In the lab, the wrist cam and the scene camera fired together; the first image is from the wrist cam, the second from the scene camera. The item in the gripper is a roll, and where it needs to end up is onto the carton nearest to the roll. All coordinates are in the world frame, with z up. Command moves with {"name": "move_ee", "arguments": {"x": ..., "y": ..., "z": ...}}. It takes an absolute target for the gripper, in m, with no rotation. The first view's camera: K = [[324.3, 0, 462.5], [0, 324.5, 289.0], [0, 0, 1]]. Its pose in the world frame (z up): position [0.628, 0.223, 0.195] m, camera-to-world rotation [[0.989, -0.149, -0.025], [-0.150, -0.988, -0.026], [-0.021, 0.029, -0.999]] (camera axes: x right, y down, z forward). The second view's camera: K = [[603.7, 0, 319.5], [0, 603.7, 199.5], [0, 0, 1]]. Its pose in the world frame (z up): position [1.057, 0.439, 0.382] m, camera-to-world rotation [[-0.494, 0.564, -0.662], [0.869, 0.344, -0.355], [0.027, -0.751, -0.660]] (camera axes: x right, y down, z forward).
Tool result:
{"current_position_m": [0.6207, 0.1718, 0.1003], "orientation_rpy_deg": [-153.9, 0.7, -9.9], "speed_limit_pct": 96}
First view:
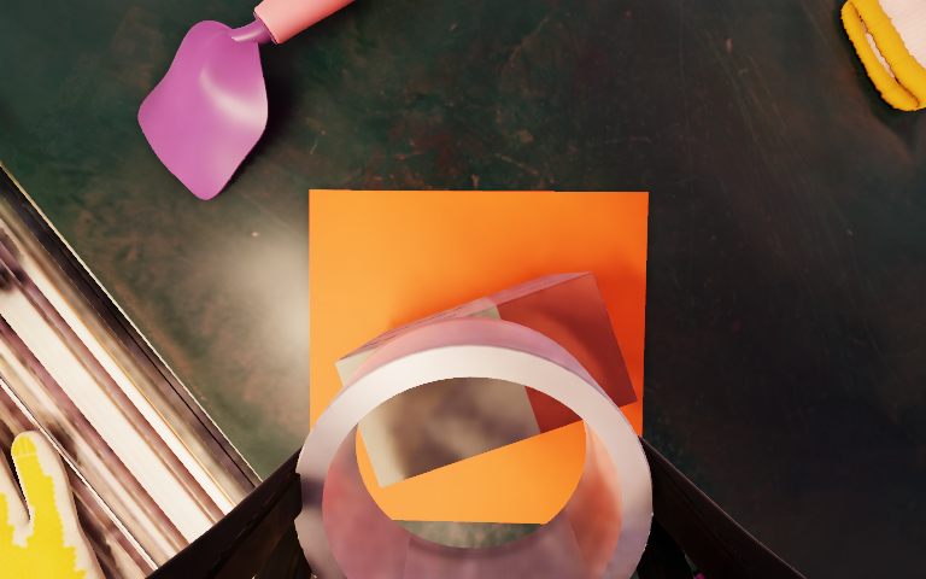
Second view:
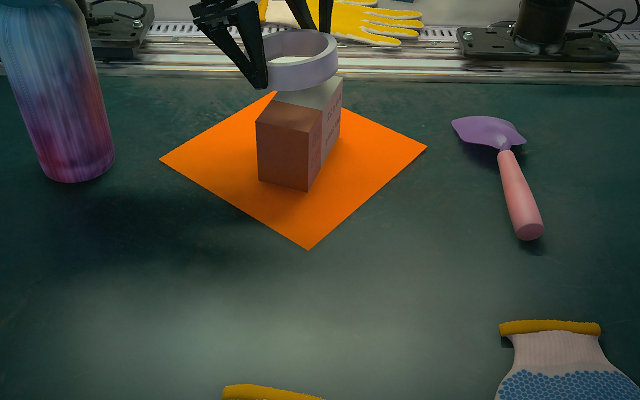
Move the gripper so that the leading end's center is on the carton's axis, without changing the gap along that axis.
{"name": "move_ee", "arguments": {"x": 0.6285, "y": 0.1858, "z": 0.1003}}
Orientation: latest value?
[-153.9, 0.7, -9.9]
